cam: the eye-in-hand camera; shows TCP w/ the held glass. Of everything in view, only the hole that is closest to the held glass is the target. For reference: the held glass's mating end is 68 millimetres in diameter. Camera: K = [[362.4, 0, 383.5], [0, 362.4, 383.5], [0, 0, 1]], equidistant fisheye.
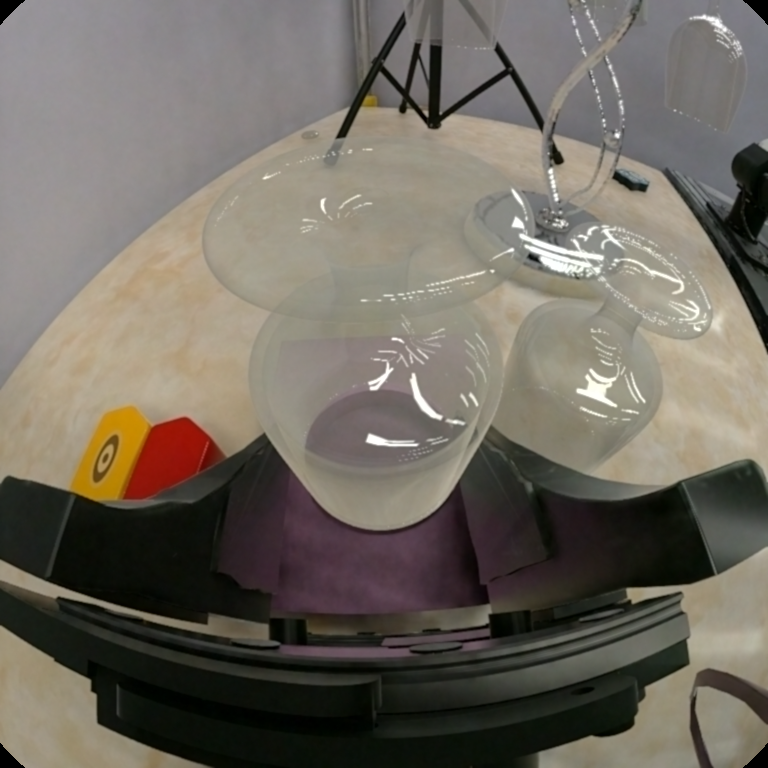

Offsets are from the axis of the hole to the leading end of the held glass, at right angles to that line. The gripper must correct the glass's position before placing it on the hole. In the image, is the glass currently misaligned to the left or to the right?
To the right

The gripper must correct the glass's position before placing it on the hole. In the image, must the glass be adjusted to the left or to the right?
To the left

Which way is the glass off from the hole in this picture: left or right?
right

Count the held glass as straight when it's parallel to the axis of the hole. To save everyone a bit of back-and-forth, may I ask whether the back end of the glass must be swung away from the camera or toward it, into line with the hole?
Away

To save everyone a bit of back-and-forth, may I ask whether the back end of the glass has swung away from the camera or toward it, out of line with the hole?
Toward

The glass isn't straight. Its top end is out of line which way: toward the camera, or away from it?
toward
